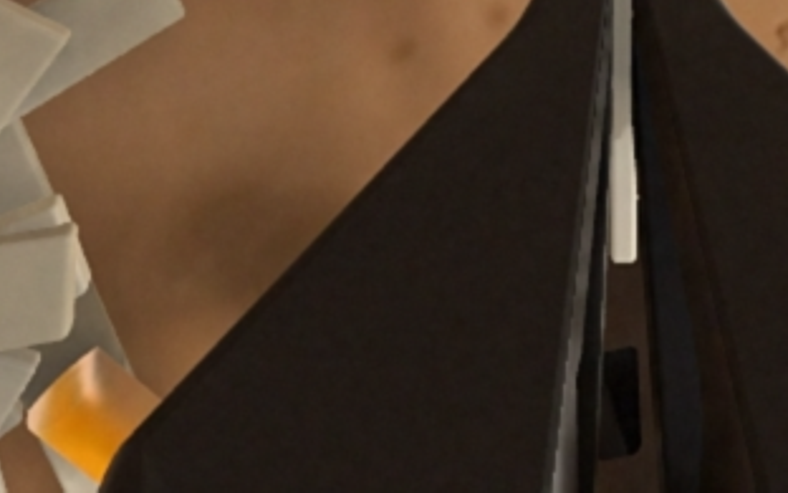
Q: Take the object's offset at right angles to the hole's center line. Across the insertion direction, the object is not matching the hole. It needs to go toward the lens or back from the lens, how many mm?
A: Toward the lens, 7.2 mm.
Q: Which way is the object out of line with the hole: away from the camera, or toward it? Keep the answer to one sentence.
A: It is out of line away from the camera.
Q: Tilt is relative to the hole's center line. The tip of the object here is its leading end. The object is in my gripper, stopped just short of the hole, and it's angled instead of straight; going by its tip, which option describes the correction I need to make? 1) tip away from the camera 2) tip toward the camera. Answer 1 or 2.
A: 2
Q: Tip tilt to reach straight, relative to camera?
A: 9° toward the camera.
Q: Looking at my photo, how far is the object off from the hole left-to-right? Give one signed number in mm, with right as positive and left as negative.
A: +7.6 mm
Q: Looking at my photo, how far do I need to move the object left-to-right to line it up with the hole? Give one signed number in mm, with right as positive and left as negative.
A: -7.6 mm
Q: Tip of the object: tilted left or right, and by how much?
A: Left by 13°
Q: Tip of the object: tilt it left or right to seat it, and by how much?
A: Right by 13°
